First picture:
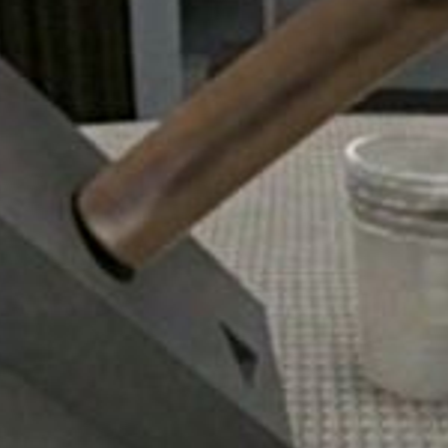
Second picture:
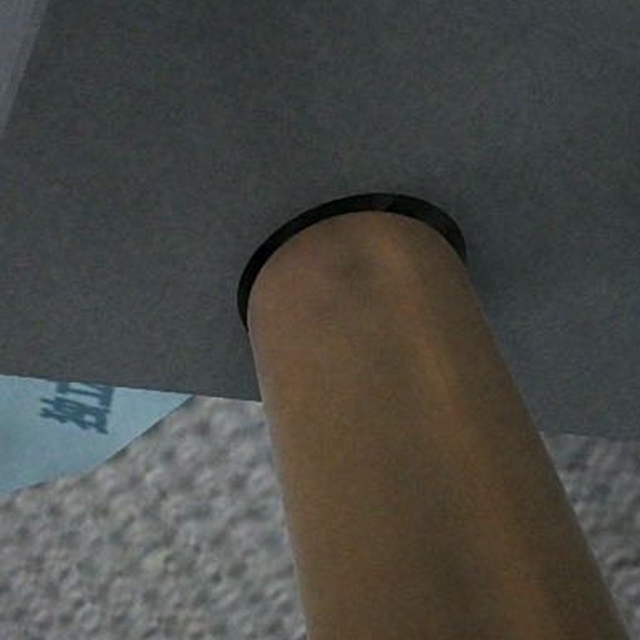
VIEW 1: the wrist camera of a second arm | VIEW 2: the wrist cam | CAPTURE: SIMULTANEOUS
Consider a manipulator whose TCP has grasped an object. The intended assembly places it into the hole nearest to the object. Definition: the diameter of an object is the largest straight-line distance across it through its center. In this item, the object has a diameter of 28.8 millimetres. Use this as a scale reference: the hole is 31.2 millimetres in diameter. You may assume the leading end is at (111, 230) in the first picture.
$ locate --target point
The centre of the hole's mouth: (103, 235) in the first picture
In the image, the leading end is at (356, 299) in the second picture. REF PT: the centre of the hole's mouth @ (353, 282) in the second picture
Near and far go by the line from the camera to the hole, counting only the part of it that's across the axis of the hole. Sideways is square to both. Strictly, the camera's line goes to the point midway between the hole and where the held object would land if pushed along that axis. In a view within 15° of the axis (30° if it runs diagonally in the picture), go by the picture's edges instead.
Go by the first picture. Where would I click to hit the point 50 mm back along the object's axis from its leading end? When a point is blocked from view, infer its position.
(246, 119)
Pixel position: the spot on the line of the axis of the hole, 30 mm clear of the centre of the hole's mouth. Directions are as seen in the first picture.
(193, 186)
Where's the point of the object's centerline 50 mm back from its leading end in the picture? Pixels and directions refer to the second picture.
(455, 612)
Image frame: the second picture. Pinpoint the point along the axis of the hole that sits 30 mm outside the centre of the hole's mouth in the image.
(419, 469)
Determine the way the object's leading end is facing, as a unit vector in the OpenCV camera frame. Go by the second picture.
[-0.18, -0.56, 0.81]
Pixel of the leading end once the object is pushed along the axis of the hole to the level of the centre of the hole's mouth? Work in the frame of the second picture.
(350, 283)
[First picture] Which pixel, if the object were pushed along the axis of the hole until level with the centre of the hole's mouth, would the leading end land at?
(103, 235)
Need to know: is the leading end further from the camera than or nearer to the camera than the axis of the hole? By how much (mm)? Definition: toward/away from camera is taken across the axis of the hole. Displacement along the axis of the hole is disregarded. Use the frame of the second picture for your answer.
Nearer, 0.1 mm
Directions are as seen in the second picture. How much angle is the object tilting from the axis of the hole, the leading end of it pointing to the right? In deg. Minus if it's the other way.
1.1
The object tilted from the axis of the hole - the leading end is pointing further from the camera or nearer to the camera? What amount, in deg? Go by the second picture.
Further, 10.6°
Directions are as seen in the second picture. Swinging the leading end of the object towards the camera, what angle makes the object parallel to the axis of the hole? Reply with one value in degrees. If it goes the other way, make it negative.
10.6
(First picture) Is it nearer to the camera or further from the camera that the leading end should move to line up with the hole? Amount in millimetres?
Further, 0.4 mm
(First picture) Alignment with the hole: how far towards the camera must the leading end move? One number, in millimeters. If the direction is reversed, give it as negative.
-0.4
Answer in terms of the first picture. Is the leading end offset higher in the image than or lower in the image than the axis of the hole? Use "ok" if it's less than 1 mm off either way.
ok
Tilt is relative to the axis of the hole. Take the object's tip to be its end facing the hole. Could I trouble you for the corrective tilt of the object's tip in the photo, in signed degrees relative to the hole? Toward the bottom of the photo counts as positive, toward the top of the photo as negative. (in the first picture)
-10.7°
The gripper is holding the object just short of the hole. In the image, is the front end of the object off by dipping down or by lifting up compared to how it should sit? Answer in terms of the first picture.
down
